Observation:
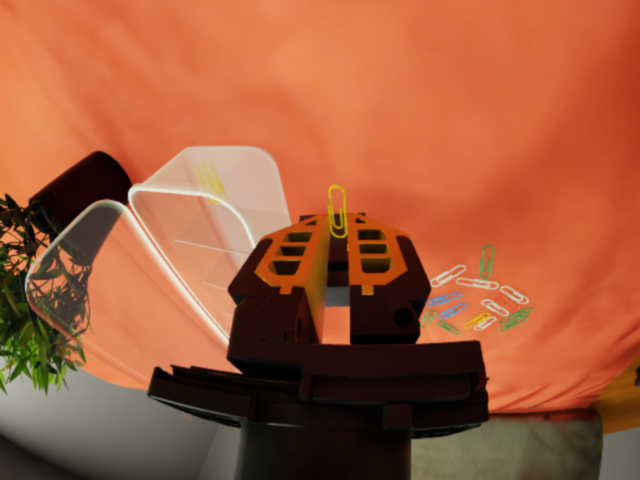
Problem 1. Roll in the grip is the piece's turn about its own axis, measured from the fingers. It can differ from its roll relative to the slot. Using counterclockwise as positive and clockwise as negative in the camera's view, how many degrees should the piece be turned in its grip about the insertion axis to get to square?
+13.3°

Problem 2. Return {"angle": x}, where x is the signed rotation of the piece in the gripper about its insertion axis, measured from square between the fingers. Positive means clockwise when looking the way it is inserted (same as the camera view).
{"angle": 13.3}

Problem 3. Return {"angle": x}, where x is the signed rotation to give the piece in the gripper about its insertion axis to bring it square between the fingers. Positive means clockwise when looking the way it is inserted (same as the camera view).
{"angle": -13.3}

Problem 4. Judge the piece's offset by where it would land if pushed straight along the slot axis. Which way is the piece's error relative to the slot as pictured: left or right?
Right

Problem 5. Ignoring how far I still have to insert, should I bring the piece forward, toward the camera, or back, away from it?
I should bring it forward.

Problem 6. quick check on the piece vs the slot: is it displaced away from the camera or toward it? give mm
away from the camera, 9.6 mm

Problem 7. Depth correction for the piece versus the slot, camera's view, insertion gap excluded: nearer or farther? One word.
nearer

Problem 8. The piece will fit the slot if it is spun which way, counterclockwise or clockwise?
counterclockwise

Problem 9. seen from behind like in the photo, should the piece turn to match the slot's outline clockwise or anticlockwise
anticlockwise

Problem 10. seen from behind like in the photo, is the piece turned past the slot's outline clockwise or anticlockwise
clockwise
